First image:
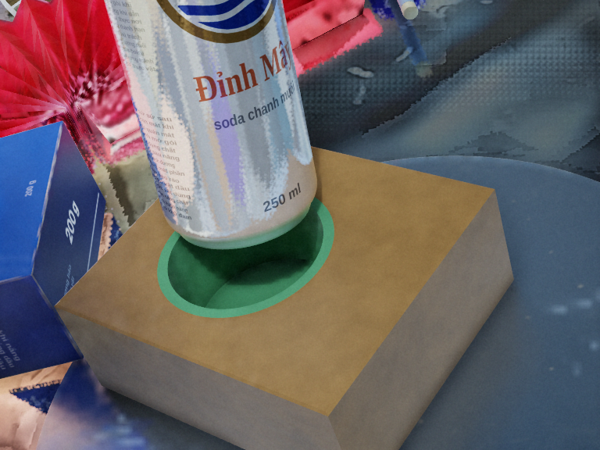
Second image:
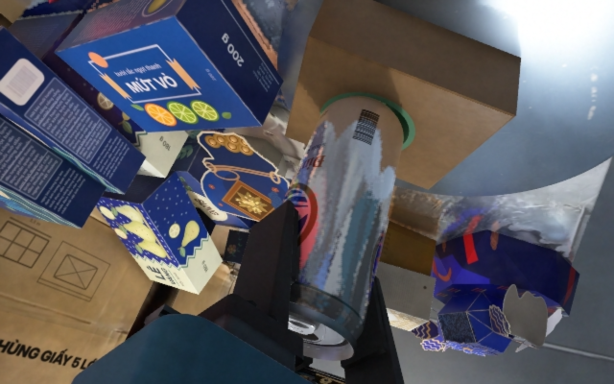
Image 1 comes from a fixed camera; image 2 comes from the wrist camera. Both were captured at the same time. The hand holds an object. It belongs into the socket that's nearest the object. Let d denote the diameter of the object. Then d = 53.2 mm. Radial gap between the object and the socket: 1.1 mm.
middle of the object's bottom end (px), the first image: [244, 213]
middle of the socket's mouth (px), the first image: [244, 248]
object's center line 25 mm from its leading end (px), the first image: [229, 149]
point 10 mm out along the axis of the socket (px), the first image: [235, 227]
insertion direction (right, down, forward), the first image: [0.27, 0.72, 0.64]
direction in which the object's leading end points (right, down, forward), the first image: [0.18, 0.85, 0.50]
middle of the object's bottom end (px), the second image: [362, 126]
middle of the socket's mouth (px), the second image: [366, 126]
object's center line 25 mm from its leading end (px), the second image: [353, 153]
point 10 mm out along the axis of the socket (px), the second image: [362, 139]
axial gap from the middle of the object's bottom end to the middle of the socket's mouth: 7.4 mm
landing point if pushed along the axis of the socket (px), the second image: [364, 117]
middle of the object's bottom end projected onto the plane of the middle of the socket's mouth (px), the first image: [250, 229]
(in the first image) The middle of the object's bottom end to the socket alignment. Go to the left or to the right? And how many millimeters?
4.5 mm left
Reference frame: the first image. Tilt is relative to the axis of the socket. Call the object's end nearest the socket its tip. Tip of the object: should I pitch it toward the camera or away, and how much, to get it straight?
Away, 9°
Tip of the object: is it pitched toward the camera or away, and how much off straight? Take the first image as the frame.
Toward, 9°
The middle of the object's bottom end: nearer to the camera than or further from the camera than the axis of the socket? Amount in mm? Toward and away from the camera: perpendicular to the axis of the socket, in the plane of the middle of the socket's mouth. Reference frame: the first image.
8.3 mm further
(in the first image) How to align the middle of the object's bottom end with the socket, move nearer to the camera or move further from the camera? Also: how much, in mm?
8.3 mm nearer
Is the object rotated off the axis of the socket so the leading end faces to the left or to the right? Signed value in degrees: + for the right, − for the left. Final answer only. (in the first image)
-8
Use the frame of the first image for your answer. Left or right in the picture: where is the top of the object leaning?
Right
